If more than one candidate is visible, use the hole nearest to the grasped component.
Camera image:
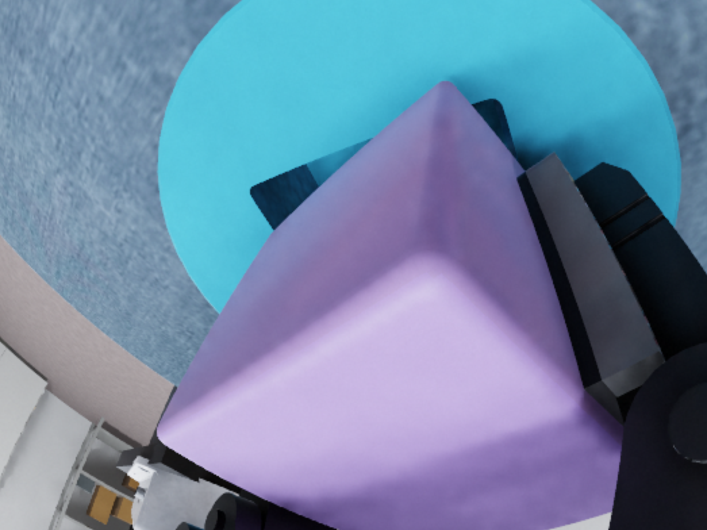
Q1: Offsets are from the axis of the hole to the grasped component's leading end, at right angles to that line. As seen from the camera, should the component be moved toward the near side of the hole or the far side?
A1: far
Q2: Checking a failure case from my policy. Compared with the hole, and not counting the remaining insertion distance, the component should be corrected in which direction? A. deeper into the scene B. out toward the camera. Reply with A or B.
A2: A
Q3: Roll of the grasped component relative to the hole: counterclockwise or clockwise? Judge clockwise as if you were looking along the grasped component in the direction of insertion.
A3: counterclockwise
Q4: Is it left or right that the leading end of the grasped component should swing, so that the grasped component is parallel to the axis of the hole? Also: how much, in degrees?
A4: left, 2 degrees
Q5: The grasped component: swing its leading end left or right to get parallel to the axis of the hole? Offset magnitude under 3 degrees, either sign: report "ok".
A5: ok
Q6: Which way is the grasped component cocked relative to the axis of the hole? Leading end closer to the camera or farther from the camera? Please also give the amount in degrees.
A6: farther, 3 degrees
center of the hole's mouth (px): [413, 254]
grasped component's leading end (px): [434, 251]
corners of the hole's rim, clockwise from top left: [246, 188], [499, 95], [552, 308], [360, 350]
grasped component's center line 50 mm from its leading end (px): [413, 493]
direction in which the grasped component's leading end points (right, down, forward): [0.09, -0.56, 0.82]
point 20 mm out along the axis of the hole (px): [408, 322]
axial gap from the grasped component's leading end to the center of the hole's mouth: 0.004 m
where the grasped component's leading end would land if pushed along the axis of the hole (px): [434, 238]
